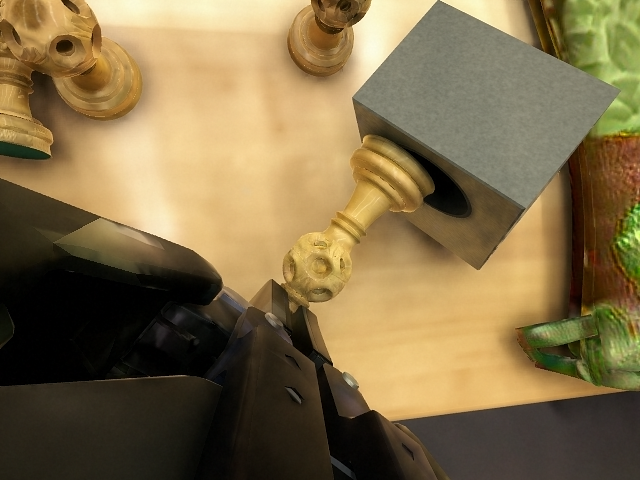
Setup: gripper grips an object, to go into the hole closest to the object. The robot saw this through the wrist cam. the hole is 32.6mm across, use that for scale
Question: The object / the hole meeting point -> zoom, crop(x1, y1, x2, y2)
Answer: crop(240, 50, 560, 370)
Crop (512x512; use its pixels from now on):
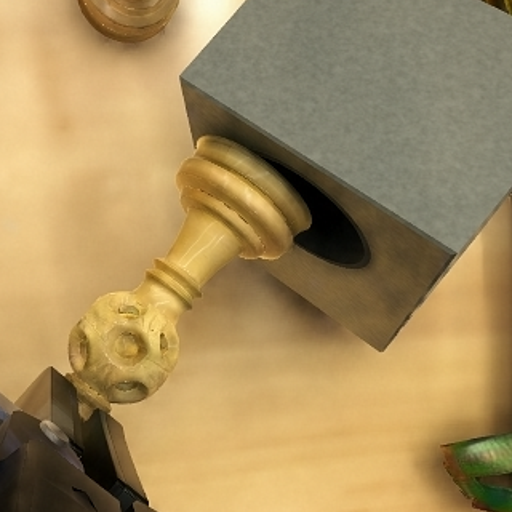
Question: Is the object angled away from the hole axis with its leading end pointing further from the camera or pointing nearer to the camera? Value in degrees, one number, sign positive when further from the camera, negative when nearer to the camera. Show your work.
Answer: If it were straight, the object would be seen about 71° from end-on
It's seen about 70° from end-on
Its rear end leans 71 - 70 = 1° nearer to the camera, so its leading end points further from the camera
So: 1
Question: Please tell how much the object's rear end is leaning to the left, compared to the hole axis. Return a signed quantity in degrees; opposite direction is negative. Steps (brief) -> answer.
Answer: Leading end at [252, 184]
50 mm back along its center line: [98, 375]
If it were straight, that would be at [93, 371]
The difference has a component of 6.3 px to the right
At about 5.03 px/mm, that's 6.3 / 5.03 = 1.3 mm
Its rear end leans asin(1.3 / 50) = 1° that way, so its leading end points to the left
So: -1
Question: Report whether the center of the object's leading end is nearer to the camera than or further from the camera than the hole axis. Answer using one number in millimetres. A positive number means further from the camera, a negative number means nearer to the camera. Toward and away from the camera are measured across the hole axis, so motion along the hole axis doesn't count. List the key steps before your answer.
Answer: Leading end at [252, 184], hole at [295, 211]
Gap along the axis ≈ 0.9 mm
Pushed straight in, it lands at [255, 181]
Its miss has a component of 2.2 px further from the camera
Scale that way ≈ 1.68 px/mm
Offset = 2.2 / 1.68 = 1.3 mm
So: 1.3
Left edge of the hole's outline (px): [233, 160]
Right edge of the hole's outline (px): [358, 262]
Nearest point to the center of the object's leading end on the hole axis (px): [292, 214]
